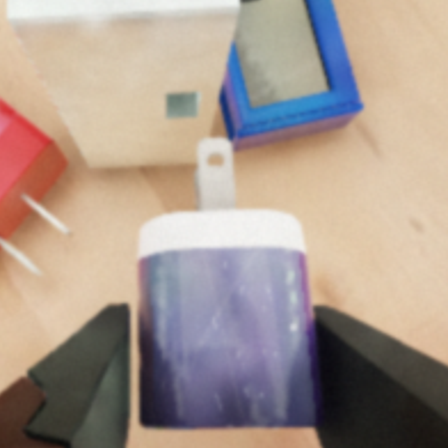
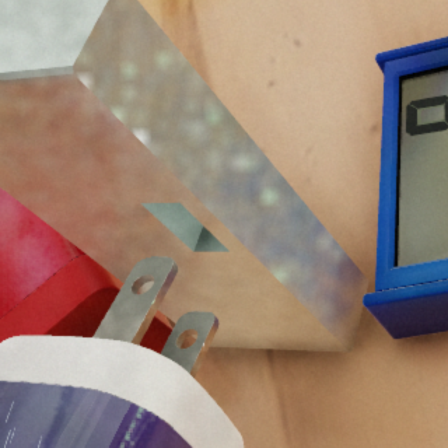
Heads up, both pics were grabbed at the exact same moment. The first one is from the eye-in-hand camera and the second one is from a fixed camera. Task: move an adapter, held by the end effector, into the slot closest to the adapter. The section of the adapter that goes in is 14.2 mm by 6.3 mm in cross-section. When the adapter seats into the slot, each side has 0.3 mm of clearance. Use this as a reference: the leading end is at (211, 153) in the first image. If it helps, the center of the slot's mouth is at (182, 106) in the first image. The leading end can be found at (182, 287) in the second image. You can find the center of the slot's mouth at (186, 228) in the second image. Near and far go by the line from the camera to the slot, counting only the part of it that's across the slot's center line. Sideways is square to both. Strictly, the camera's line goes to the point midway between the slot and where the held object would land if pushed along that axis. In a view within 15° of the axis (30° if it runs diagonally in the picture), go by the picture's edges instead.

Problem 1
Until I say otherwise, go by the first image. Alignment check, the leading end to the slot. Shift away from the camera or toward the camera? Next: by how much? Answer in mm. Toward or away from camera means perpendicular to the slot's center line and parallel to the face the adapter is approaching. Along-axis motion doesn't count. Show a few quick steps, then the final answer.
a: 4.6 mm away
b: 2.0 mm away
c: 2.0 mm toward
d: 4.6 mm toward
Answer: The first image: leading end at (211, 153), slot at (182, 106)
The second image: leading end at (182, 287), slot at (186, 228)
Let g be the gap along the axis, d the offset away from the first image's camera, and s the offset to the right in the first image
s ≈ 5.4 mm
In the first image it looks 9.5 mm out along the axis: 0.94 g + 0.34 d - 0.01 s = 9.5
In the second image it looks 2.4 mm across the axis (right is positive): 0.7 d + 0.71 s = 2.4
Solving: g = 10.9 mm, d = -2.0 mm
So: b
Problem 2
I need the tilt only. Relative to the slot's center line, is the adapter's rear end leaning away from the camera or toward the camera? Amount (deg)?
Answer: Toward, 10°
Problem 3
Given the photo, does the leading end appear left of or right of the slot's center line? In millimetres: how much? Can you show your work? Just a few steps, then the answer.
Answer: Leading end at (211, 153), slot at (182, 106)
Gap along the axis ≈ 10.9 mm
Pushed straight in, it lands at (208, 100)
Its miss has a component of 26.5 px right
Scale that way ≈ 4.95 px/mm
Offset = 26.5 / 4.95 = 5.4 mm
So: Right, 5.4 mm
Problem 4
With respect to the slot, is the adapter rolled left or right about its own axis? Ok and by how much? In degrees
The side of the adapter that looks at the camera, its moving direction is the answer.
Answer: Right, 1°
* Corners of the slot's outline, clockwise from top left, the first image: (165, 93), (201, 91), (197, 117), (165, 118)
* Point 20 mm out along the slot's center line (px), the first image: (186, 202)
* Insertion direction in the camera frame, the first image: [-0.03, -0.99, 0.14]
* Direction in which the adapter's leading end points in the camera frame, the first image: [-0.01, -0.95, 0.30]
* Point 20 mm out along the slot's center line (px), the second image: (137, 354)
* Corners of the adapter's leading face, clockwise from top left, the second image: (140, 255), (177, 256), (223, 317), (187, 315)
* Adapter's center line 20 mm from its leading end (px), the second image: (113, 419)
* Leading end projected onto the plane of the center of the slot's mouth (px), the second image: (207, 220)
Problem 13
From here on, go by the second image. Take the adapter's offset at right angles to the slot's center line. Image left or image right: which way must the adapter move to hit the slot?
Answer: Image left
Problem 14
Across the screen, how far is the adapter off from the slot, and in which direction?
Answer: 2.5 mm to the right
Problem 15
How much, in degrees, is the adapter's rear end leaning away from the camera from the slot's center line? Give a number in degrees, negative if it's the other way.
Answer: -7
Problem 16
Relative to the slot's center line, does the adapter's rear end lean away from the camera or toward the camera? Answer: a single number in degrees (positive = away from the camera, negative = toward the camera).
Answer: -7
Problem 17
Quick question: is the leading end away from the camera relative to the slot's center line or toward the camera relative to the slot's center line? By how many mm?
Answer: Toward, 5.2 mm
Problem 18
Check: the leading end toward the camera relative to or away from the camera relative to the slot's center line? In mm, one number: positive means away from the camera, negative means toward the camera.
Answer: -5.2
